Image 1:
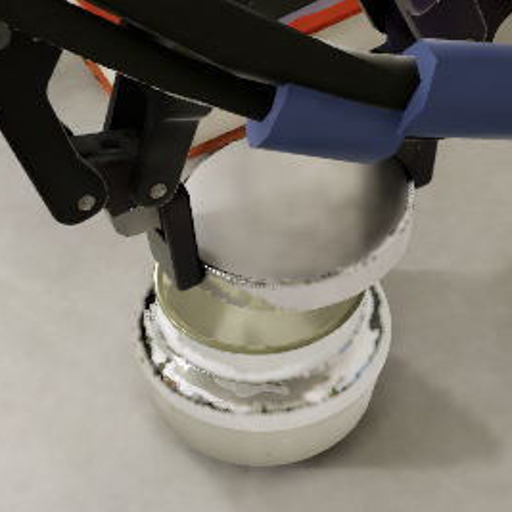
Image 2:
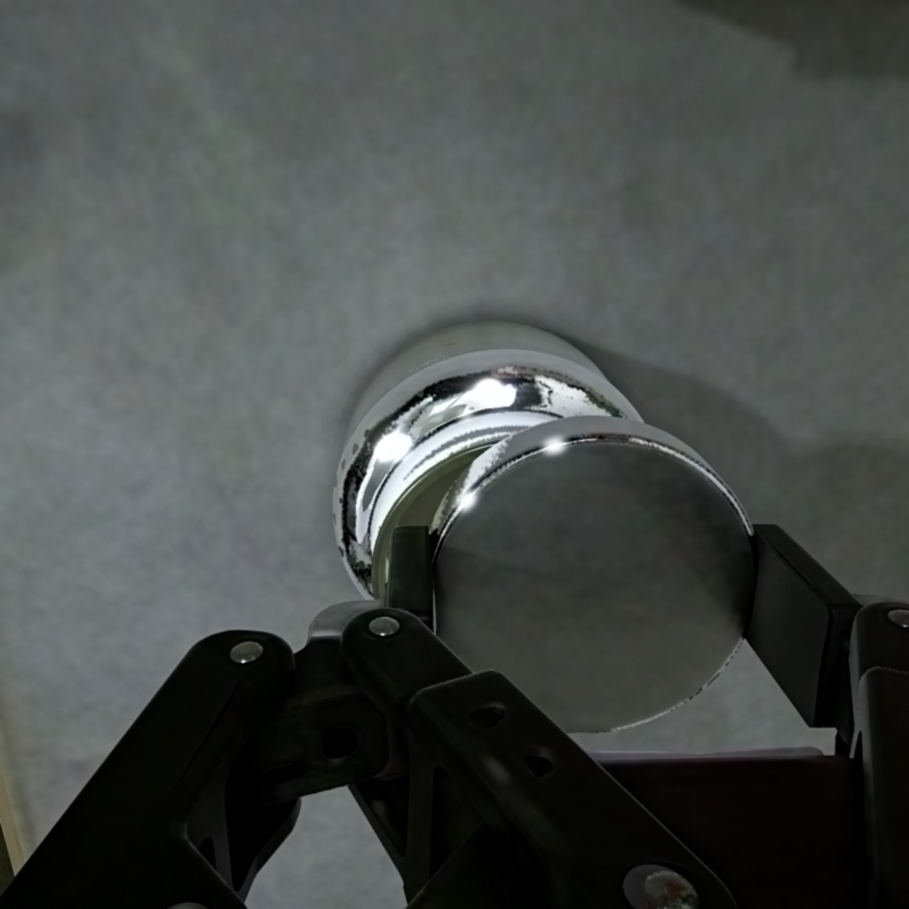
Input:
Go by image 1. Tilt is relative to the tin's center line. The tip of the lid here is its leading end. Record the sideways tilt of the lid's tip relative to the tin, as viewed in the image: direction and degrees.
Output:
Right, 4.1°
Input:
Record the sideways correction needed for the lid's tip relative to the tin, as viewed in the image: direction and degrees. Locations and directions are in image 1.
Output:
Left, 4.1°
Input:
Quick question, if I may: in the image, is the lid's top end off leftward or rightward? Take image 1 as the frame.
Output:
It is off 4.1° leftward.
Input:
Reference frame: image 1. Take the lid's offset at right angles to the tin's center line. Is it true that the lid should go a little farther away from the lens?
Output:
No
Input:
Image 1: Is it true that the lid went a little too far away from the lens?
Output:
Yes
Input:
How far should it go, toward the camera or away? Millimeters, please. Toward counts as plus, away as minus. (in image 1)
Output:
+11 mm
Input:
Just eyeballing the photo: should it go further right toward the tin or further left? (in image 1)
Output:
It should go further left.
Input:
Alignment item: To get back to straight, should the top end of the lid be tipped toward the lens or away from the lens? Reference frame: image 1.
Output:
The top end should be tipped 1.9° toward the lens.
